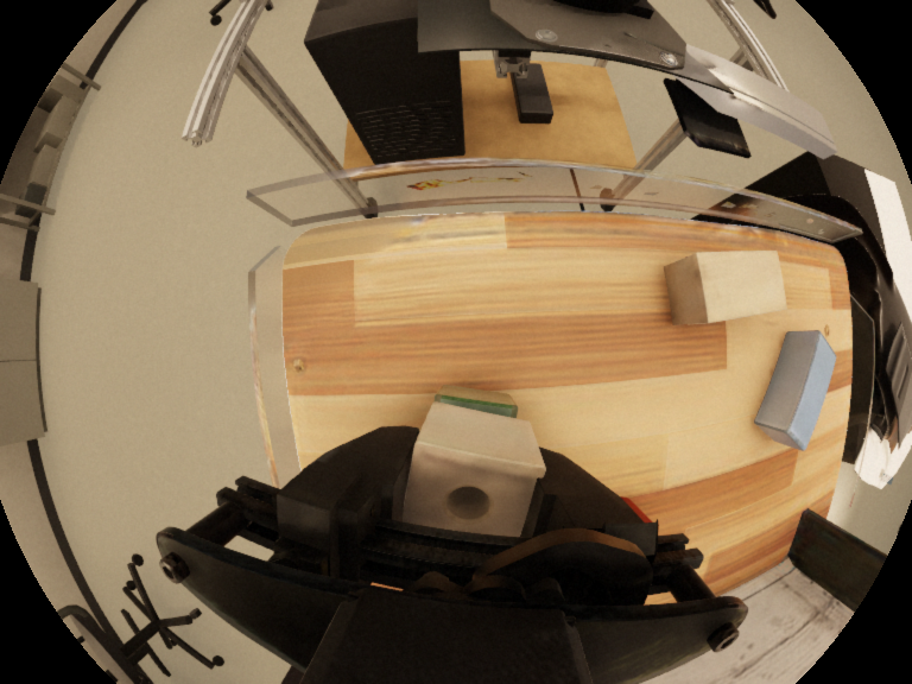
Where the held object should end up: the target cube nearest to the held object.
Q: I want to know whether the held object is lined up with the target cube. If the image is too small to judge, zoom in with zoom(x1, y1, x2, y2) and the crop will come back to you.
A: zoom(380, 350, 560, 530)
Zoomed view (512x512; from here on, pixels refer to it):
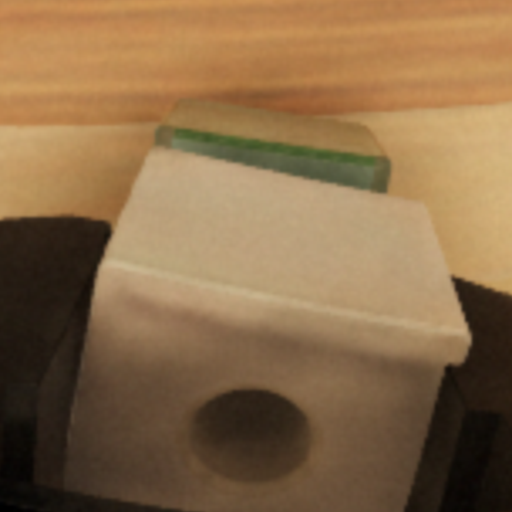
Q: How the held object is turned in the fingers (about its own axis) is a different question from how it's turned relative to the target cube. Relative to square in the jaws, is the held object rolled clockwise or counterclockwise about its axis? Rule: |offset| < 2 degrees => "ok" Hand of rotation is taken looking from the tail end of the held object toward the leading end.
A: clockwise
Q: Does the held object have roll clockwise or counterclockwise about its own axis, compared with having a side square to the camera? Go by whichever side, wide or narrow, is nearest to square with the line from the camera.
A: clockwise
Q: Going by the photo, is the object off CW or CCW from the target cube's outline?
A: It's off 4° CW.
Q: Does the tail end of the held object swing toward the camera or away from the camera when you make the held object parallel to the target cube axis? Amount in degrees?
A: toward, 9 degrees
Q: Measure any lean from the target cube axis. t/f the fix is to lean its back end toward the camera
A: true
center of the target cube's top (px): (257, 259)
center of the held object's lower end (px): (260, 290)
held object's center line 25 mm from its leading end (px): (249, 423)
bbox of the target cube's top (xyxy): [125, 124, 394, 382]
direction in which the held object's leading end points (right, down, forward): [0.08, -0.16, 0.98]
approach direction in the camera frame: [0.05, 0.00, 1.00]
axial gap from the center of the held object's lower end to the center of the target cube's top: 11.5 mm
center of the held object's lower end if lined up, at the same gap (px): (256, 289)
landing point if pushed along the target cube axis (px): (260, 260)
